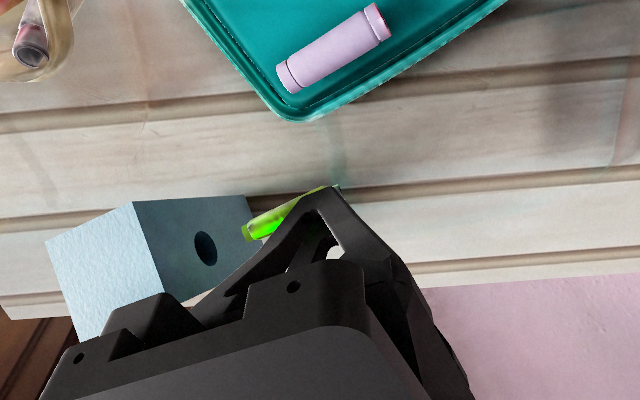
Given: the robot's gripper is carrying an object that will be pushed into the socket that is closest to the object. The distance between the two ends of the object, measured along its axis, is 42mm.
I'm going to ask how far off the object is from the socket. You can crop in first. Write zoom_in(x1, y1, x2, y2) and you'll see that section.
zoom_in(130, 130, 300, 300)
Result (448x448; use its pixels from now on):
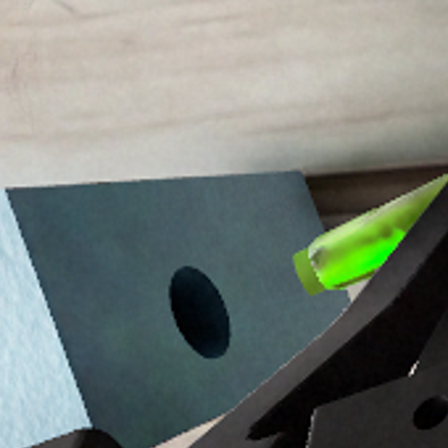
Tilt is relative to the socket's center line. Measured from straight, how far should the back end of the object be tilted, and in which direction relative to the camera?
10°, toward the camera
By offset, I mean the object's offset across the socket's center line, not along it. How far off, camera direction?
6.3 mm too far from the camera.
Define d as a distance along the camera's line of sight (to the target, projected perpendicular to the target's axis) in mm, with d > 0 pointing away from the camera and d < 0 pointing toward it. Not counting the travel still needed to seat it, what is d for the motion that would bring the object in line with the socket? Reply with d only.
-6.3
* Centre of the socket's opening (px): (201, 312)
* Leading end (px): (303, 274)
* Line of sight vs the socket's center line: 60°
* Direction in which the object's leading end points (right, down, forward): [-0.92, 0.39, 0.09]
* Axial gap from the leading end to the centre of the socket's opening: 14.8 mm
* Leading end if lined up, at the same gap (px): (284, 278)
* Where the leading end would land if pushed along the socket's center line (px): (221, 308)
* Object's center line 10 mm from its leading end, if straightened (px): (359, 251)
